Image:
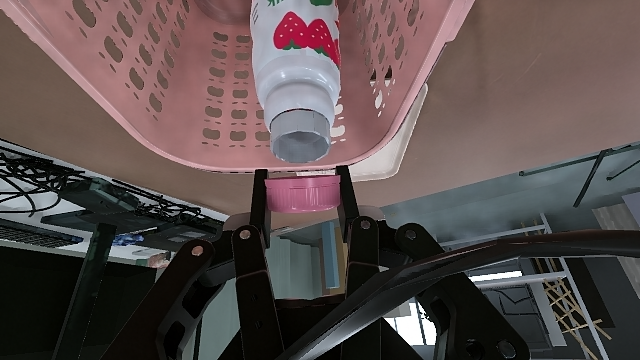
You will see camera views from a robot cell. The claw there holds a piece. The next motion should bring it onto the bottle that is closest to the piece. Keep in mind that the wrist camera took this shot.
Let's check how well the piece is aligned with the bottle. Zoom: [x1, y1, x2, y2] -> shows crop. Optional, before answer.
[220, 110, 340, 230]
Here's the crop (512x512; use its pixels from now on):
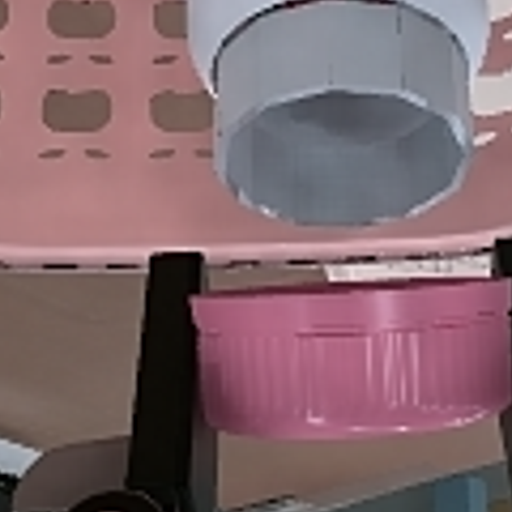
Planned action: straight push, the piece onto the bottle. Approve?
Not yet. Swing the piece's back end 29.1° closer to the camera, pivoting on its leading end. Then slide it straight on.
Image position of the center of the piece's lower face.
(352, 285)
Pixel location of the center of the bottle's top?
(345, 164)
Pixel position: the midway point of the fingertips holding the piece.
(351, 291)
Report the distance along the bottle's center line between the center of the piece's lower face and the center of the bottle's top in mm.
18.2 mm
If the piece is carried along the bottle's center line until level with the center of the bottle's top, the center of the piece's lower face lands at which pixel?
(347, 163)
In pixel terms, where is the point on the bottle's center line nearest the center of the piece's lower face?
(350, 286)
